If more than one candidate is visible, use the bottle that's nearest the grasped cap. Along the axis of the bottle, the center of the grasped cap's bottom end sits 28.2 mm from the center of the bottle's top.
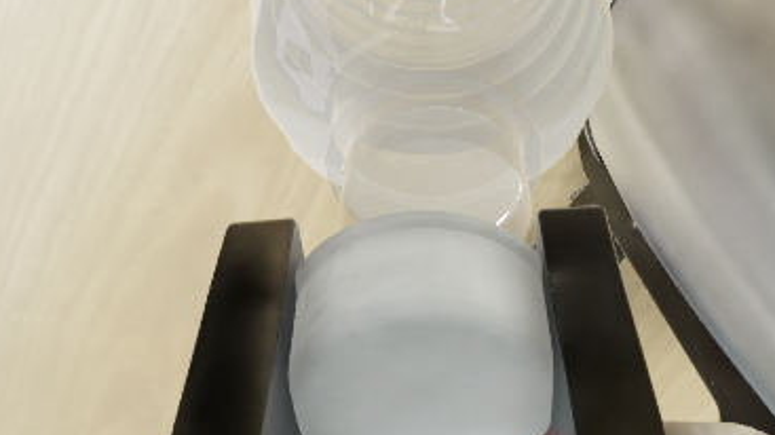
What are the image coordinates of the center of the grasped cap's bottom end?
[423, 312]
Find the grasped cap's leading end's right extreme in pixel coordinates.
[559, 309]
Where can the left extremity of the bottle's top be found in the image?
[341, 183]
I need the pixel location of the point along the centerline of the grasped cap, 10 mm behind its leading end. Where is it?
[424, 388]
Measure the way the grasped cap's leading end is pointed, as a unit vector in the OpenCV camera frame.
[-0.03, -0.60, 0.80]
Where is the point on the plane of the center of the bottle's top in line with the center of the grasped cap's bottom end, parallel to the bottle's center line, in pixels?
[422, 157]
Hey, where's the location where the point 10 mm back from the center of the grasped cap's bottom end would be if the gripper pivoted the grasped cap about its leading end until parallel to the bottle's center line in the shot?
[424, 387]
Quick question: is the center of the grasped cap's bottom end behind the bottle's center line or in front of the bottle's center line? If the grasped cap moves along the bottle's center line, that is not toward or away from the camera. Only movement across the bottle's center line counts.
in front
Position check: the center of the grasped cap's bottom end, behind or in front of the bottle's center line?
in front
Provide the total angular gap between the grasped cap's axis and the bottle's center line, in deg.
1
